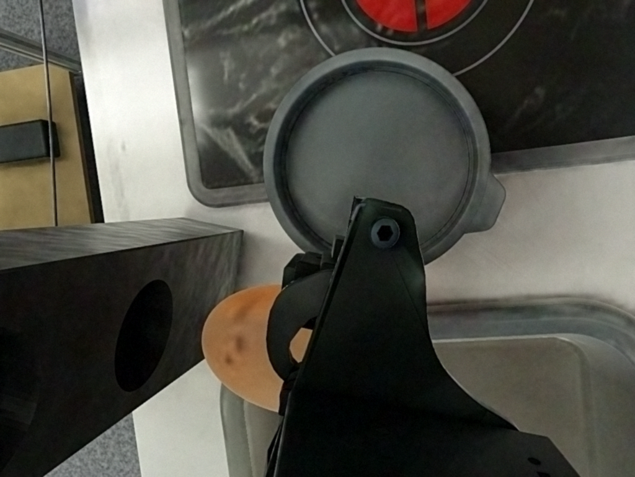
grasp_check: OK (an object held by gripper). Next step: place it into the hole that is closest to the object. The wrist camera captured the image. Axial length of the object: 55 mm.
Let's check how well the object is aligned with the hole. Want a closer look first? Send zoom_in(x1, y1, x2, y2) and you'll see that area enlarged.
zoom_in(70, 137, 410, 477)
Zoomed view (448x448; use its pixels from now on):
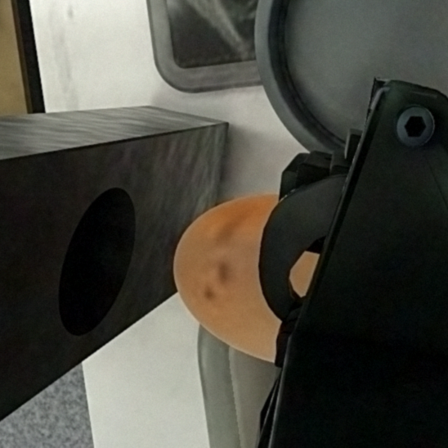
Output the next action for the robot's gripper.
Swing the object's back end 12.8 degrees nearer to the camera, pivoting on its leading end. Shift the object 5.6 mm toward the bottom of the picture. Then guide it straight in.
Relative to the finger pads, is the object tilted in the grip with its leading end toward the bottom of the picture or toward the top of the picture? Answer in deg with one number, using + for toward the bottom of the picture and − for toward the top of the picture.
-2.0
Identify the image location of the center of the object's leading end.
[175, 252]
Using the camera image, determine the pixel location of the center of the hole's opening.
[100, 260]
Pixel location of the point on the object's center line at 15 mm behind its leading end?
[242, 267]
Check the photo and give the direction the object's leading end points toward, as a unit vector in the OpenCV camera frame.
[-0.97, -0.22, -0.04]
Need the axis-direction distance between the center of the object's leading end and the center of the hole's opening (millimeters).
16.5
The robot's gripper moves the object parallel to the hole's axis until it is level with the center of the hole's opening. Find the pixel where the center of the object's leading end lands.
[108, 235]
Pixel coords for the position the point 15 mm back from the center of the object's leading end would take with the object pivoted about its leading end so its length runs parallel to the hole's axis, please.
[239, 268]
